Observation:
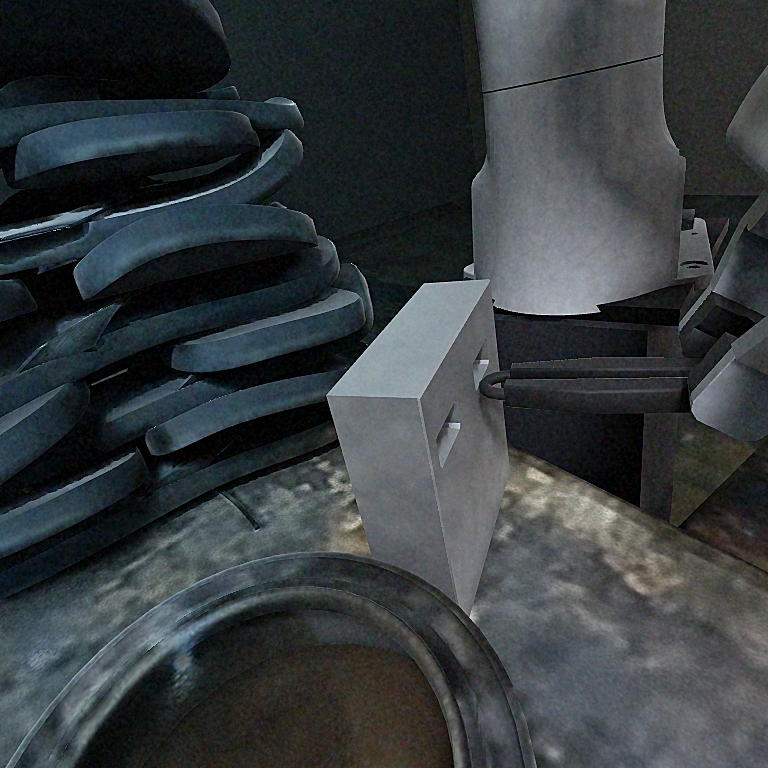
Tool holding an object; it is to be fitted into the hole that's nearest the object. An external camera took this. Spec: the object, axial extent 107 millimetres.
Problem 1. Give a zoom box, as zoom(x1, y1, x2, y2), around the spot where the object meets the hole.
zoom(380, 250, 660, 530)
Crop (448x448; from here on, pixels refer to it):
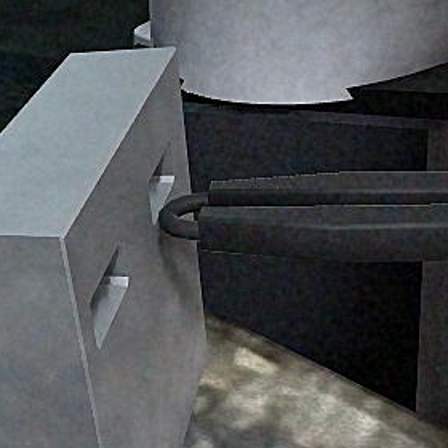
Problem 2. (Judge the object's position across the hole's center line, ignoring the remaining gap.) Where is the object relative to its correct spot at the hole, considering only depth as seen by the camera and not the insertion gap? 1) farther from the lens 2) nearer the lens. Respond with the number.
2
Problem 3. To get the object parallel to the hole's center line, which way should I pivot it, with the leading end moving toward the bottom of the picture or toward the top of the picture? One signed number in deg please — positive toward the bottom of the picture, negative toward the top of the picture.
-1
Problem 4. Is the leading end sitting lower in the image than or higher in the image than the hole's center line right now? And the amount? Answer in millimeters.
7.0 mm lower
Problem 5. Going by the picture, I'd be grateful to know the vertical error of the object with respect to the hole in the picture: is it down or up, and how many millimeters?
Down, 7.0 mm
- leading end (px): [158, 215]
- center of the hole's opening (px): [161, 182]
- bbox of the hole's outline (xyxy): [147, 139, 174, 228]
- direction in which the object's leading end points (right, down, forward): [-0.91, 0.00, 0.42]
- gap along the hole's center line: 1.1 mm
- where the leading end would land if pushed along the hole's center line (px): [152, 215]
